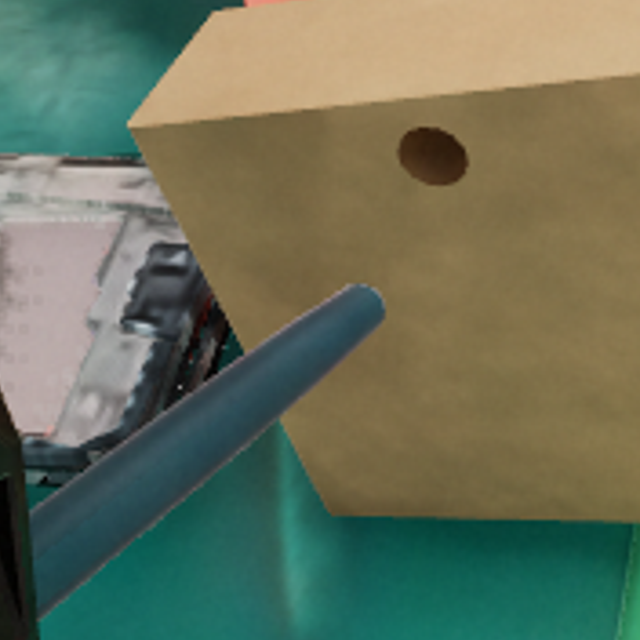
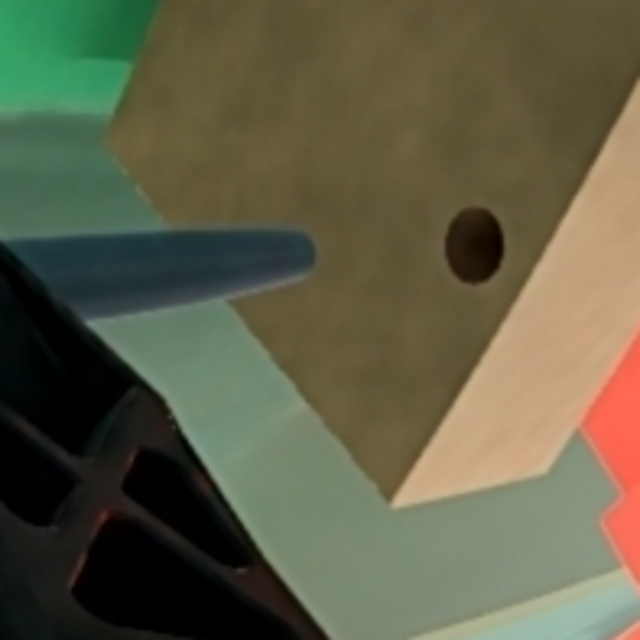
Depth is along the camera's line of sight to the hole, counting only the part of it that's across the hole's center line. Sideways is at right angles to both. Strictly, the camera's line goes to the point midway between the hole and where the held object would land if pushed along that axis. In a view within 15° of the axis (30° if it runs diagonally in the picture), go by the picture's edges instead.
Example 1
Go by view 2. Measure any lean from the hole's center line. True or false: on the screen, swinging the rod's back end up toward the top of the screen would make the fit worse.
False

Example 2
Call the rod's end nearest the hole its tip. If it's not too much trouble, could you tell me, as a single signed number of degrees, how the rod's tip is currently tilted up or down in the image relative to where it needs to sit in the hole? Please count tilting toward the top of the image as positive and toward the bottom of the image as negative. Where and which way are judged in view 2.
+3°

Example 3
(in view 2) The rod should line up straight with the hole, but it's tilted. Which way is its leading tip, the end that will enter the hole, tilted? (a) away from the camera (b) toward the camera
a

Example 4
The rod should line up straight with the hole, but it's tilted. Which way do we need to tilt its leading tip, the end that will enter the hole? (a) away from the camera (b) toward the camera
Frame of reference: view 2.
b

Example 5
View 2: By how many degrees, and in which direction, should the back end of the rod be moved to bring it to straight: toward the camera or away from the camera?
20°, away from the camera
